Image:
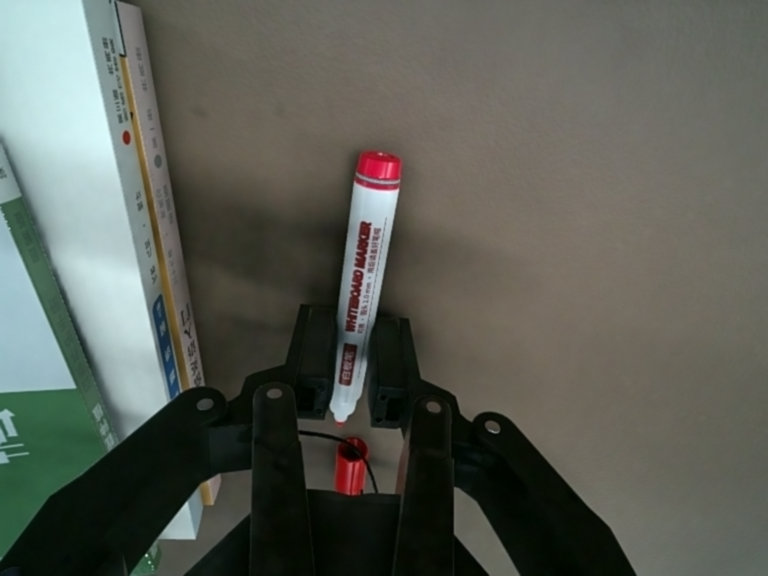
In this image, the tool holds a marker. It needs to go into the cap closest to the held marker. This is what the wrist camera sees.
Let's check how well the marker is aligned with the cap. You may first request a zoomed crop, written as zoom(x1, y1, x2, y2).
zoom(260, 380, 390, 510)
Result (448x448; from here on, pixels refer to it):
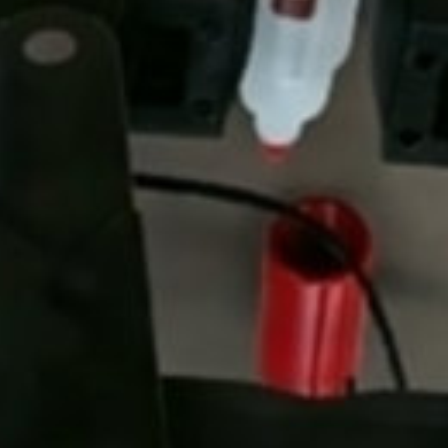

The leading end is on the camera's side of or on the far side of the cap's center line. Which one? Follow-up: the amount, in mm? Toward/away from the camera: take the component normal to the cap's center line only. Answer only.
far side, 2.3 mm

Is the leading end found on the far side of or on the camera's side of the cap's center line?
far side

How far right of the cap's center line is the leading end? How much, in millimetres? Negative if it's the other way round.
-8.0

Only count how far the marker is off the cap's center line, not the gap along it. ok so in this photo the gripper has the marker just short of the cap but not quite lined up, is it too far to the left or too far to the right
too far to the left

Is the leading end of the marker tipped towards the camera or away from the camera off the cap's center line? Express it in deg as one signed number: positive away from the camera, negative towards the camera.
2

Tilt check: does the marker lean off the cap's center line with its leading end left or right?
left
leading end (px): [273, 155]
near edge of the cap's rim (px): [317, 276]
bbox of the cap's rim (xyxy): [274, 203, 363, 276]
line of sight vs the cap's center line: 40°
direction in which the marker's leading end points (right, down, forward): [-0.16, 0.86, 0.49]
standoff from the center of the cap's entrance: 14.9 mm
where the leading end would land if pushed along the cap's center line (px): [269, 223]
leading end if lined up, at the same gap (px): [325, 170]
